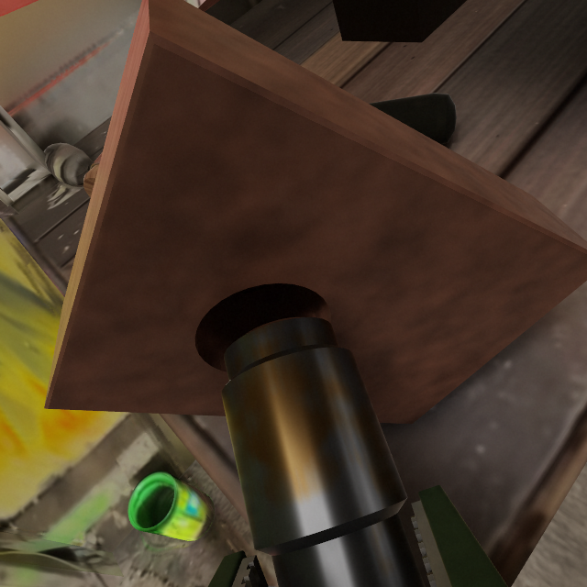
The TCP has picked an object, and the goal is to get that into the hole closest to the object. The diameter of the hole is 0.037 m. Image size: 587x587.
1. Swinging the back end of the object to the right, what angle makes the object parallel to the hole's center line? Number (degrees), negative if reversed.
-0.8
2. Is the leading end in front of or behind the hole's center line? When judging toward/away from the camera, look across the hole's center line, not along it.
in front
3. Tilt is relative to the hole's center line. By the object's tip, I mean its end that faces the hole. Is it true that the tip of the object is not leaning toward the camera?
No
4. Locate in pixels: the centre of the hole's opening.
x=265, y=333
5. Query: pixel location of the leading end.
x=277, y=337
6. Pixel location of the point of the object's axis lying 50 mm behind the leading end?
x=341, y=553
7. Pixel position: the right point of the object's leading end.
x=326, y=322
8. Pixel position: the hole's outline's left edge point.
x=197, y=352
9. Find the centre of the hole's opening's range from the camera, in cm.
11.2 cm
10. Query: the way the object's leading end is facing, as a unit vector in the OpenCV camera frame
[-0.29, -0.85, 0.44]
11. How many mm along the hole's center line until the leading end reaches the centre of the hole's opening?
4 mm
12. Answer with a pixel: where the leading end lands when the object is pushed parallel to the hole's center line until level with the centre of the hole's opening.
x=274, y=327
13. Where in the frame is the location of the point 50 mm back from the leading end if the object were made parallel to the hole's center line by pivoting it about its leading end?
x=338, y=551
